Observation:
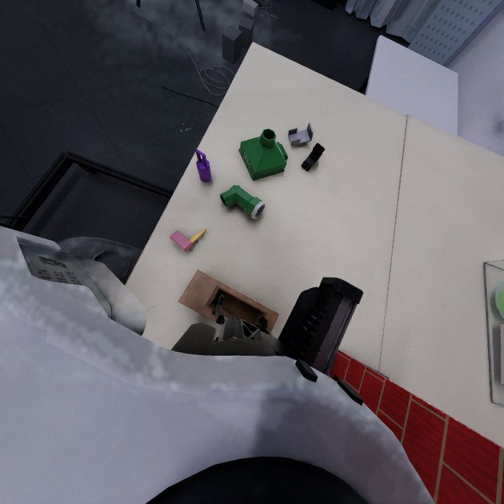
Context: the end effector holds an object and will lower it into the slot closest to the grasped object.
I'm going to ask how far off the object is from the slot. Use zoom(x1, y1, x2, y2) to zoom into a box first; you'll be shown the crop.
zoom(170, 260, 280, 370)
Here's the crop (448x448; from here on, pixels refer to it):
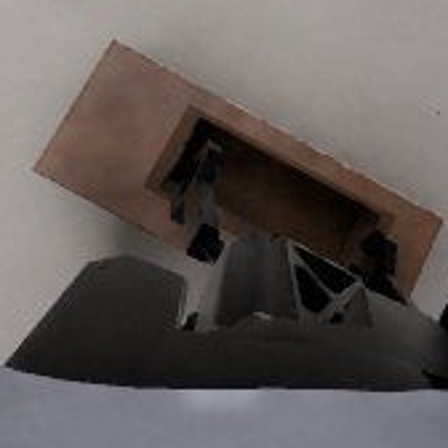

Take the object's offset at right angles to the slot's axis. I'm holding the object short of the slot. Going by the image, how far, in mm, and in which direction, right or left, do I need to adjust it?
2.0 mm, left

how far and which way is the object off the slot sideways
2.0 mm right

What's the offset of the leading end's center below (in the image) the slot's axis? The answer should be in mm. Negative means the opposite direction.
3.0

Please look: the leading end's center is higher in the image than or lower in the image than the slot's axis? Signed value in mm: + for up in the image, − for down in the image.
-3.0

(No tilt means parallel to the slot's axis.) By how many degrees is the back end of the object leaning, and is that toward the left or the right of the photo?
6°, toward the right.

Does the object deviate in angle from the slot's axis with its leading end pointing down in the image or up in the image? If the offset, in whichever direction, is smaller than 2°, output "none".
up

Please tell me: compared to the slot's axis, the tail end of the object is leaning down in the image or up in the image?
down
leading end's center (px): [280, 215]
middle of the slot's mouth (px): [272, 201]
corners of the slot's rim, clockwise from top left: [199, 116], [381, 214], [346, 288], [158, 188]
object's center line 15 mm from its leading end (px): [288, 232]
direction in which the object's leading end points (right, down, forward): [-0.24, 0.05, 0.97]

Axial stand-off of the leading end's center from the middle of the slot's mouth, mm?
Hard to tell when looking along the axis: probably 0 to 21 mm. A look from the side would settle it.
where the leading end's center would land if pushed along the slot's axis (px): [278, 211]
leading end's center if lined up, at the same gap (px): [273, 204]
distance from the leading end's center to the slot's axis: 3.6 mm
